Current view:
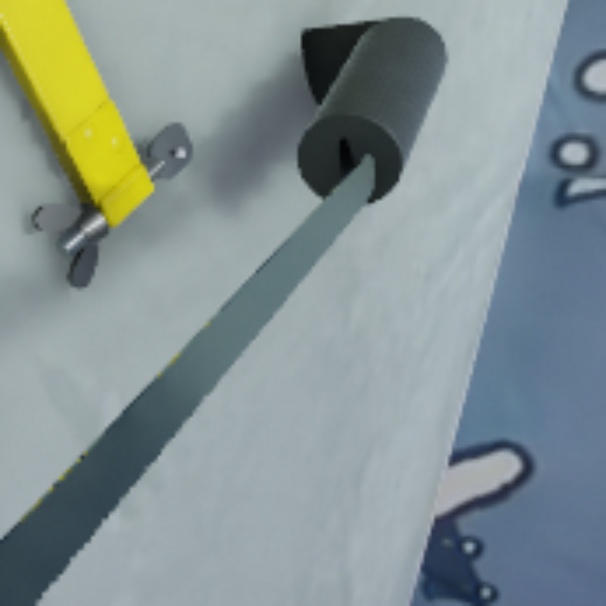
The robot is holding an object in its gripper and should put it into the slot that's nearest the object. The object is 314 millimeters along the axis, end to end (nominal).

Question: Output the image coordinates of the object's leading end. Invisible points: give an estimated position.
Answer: (373, 171)
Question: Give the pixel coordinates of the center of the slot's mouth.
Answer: (347, 163)
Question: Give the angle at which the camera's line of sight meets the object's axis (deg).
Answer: 24
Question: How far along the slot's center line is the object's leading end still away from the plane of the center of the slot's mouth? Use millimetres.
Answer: 5.4 mm
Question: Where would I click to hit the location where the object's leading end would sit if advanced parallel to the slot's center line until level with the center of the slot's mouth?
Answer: (378, 160)
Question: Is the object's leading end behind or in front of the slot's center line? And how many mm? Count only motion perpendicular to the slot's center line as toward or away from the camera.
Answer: 4.2 mm in front
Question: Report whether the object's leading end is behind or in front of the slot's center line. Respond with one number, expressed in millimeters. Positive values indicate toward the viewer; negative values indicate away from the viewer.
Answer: 4.2
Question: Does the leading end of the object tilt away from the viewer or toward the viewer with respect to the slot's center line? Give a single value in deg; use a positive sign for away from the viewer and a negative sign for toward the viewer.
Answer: 12
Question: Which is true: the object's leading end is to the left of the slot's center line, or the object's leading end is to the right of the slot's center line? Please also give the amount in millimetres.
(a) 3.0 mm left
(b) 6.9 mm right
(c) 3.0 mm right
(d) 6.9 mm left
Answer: b
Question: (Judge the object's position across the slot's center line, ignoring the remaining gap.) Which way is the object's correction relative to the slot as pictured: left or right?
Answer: Left
